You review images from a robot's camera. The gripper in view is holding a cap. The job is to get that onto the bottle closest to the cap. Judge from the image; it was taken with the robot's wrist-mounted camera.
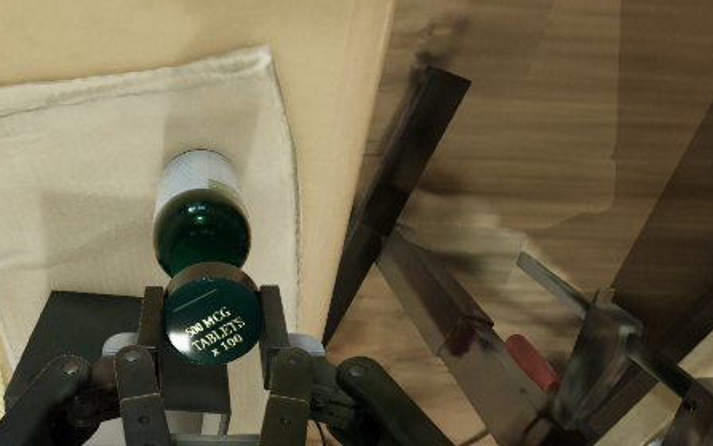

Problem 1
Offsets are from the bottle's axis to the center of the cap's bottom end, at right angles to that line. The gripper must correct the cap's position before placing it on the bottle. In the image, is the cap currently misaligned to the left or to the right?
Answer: To the right

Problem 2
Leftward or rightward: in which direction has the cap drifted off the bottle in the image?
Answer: Rightward

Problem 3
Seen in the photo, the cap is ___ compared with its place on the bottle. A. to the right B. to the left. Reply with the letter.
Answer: A
